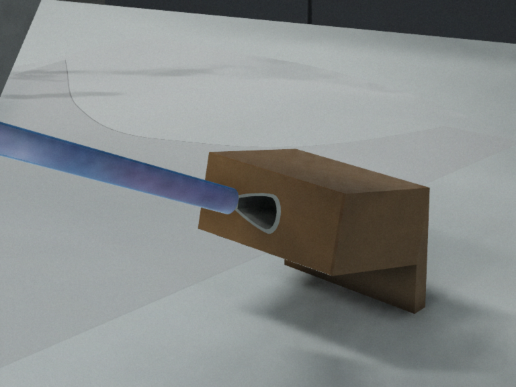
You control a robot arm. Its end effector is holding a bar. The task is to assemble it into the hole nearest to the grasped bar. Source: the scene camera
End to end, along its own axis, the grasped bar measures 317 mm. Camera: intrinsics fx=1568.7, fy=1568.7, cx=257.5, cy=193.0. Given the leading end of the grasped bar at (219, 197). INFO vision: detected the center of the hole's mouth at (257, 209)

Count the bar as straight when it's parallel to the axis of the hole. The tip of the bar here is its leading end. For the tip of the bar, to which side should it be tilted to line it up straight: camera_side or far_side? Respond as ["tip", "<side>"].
["tip", "camera_side"]

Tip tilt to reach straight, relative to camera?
10.4° toward the camera.

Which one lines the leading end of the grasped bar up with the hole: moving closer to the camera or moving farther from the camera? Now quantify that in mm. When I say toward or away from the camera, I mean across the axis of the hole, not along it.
farther, 1.5 mm

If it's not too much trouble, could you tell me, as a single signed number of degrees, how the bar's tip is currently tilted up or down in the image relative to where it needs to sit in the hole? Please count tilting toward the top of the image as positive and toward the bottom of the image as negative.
-10.5°

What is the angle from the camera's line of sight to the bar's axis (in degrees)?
34.1°

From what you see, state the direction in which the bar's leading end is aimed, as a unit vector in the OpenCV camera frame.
[0.52, 0.15, 0.84]

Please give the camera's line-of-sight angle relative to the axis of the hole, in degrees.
41.5°

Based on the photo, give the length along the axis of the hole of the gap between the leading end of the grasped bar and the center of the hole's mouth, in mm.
17.5 mm

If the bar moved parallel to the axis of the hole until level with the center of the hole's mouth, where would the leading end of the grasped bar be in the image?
(259, 194)
